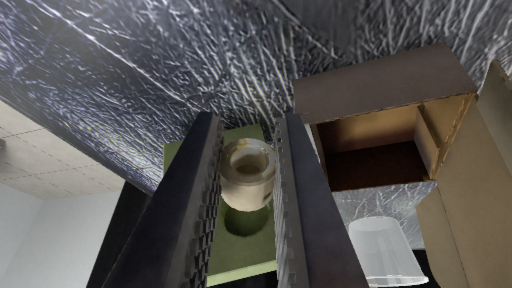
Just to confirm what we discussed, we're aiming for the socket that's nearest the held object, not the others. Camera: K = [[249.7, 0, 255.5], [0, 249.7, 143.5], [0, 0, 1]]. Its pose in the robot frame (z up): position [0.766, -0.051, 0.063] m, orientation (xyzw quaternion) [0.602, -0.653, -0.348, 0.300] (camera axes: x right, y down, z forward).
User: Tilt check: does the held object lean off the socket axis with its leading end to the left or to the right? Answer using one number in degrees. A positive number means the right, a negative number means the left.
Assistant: -9
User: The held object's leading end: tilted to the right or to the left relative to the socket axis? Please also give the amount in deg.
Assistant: left, 9 deg
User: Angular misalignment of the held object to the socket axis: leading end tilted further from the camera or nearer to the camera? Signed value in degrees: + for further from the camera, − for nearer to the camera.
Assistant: -4
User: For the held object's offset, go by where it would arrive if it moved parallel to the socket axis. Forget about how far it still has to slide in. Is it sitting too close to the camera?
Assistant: Yes
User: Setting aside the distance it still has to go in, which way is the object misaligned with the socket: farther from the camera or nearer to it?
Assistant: Nearer
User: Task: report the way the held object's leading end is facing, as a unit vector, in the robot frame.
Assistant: [-0.98, 0.13, 0.13]
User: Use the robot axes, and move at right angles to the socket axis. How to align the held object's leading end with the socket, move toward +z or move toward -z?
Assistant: -z
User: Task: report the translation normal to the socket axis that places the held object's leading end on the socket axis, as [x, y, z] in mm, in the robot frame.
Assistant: [0.0, 5.1, -2.7]
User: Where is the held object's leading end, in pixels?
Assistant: [247, 188]
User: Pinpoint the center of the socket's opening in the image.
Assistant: [244, 210]
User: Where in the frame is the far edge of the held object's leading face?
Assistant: [240, 167]
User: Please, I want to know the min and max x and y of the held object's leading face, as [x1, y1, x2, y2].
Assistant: [220, 166, 273, 212]
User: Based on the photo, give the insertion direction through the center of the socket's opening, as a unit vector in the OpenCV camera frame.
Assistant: [0.10, 0.58, 0.81]
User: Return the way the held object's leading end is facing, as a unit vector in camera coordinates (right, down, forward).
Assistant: [-0.03, 0.68, 0.74]
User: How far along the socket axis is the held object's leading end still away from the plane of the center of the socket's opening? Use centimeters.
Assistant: 3.0 cm
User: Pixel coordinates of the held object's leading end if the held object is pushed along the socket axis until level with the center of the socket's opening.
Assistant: [255, 216]
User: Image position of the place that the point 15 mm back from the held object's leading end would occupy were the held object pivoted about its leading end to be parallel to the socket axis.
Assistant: [241, 167]
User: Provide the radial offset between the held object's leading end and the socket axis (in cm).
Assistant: 0.6 cm
